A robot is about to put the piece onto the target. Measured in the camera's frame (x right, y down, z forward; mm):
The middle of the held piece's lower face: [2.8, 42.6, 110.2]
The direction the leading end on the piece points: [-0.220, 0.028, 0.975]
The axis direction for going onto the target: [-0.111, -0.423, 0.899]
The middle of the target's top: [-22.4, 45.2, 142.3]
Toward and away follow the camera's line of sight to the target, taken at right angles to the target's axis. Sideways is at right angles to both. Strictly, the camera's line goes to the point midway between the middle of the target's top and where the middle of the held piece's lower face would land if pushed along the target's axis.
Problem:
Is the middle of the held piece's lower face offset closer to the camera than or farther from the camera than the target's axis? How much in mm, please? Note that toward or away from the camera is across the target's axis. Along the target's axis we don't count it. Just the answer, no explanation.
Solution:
Closer, 16 mm
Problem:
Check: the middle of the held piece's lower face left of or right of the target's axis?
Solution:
Right
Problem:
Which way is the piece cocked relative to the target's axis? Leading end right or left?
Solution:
Left
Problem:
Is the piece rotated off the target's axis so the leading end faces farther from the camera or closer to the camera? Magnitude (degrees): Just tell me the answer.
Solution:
Farther, 26°
